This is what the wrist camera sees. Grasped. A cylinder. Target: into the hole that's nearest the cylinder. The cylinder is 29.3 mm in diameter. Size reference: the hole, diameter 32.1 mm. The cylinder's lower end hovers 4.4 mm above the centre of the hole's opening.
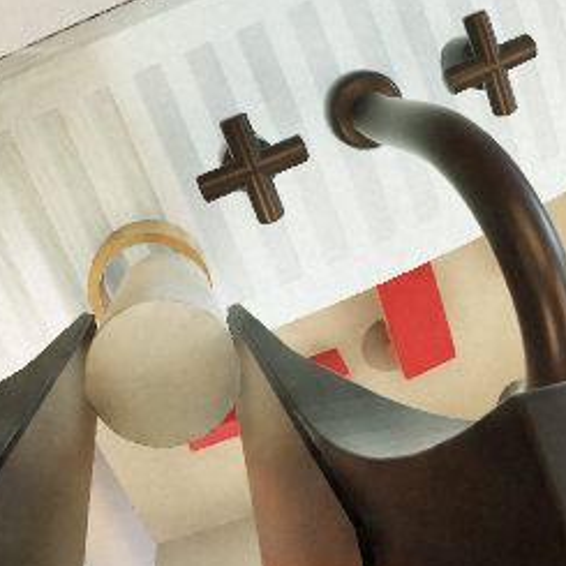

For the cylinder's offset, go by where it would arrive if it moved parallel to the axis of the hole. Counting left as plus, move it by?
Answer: 4.9 mm

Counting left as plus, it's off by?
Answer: -4.9 mm

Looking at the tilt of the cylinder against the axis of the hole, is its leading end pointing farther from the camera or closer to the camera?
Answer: farther

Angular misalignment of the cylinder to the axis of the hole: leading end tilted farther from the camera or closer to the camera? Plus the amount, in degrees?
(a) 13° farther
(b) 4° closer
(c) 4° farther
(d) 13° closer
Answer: a

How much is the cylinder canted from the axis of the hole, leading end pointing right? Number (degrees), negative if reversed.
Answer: 1
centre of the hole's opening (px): (149, 291)
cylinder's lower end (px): (165, 298)
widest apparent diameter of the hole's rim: 101 px
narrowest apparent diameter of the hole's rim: 93 px
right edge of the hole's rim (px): (200, 292)
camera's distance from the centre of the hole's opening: 21.3 cm
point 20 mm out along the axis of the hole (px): (148, 316)
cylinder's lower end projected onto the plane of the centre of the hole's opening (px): (165, 292)
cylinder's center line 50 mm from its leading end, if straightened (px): (165, 373)
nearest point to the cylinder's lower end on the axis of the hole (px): (149, 296)
